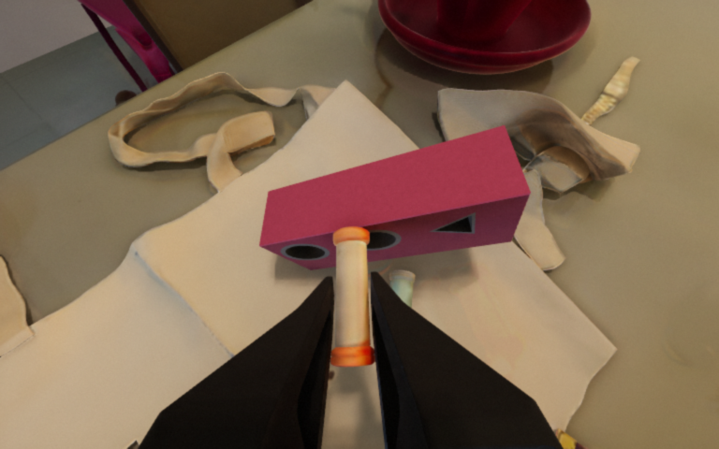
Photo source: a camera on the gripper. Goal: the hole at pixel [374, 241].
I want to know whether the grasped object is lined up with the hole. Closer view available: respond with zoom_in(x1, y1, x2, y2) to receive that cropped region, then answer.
zoom_in(220, 170, 450, 400)
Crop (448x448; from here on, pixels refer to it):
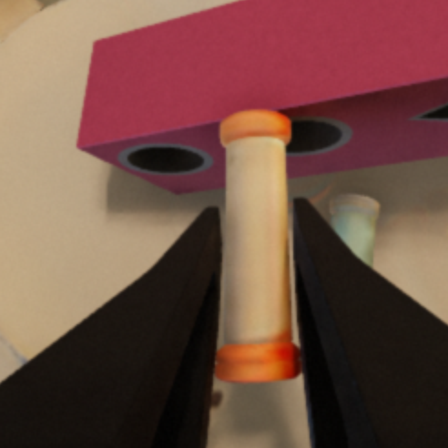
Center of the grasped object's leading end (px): [255, 121]
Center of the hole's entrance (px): [300, 137]
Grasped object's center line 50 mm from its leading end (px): [258, 335]
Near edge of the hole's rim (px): [301, 120]
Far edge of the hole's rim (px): [298, 152]
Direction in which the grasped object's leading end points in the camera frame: [-0.03, -0.91, 0.42]
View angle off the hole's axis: 68°
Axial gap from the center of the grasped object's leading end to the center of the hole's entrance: 2.0 mm
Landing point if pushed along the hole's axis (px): [255, 114]
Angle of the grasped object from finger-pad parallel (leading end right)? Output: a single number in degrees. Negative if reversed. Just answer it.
0
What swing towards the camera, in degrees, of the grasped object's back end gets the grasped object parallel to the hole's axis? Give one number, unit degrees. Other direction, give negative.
2
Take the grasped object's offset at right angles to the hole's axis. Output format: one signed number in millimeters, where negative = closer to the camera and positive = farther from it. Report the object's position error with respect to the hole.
-16.6
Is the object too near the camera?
Yes
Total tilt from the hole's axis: 2°
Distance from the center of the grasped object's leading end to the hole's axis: 20.6 mm
